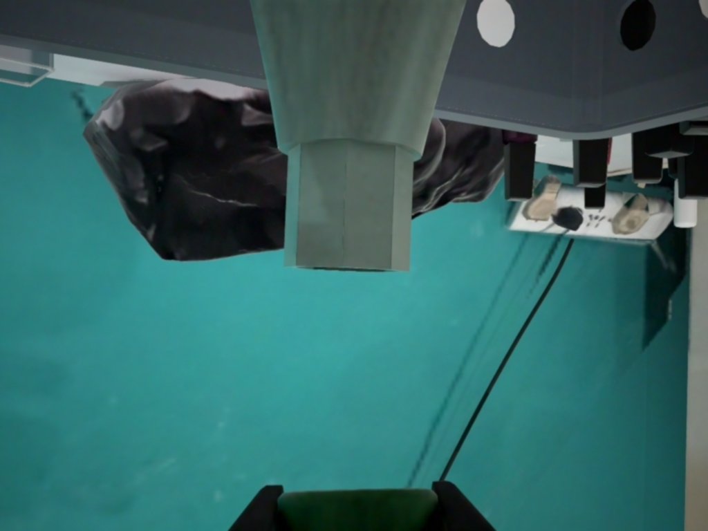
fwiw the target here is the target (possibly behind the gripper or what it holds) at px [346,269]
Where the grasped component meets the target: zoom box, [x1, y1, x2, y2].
[160, 101, 590, 531]
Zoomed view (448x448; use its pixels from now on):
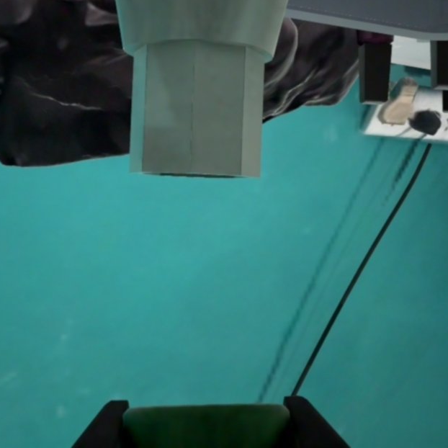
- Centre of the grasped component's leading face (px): [205, 405]
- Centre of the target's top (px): [194, 175]
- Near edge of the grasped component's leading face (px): [205, 404]
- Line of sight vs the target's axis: 88 degrees
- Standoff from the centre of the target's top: 31 mm
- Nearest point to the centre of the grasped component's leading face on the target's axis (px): [185, 404]
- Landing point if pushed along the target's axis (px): [214, 176]
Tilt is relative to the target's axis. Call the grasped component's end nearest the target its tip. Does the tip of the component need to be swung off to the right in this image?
Yes.
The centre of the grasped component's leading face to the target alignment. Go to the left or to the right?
Left
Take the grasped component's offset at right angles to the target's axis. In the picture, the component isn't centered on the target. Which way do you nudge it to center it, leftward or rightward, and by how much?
Leftward, 3 mm
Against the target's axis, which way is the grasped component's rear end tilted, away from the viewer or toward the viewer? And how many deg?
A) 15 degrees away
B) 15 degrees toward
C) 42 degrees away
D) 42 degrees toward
B
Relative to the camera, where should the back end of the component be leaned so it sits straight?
Away from the camera
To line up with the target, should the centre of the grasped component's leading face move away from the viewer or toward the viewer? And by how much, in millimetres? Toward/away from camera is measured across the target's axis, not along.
Unclear from this view: probably between 11 mm toward and 4 mm away. A closer look or another angle would help.
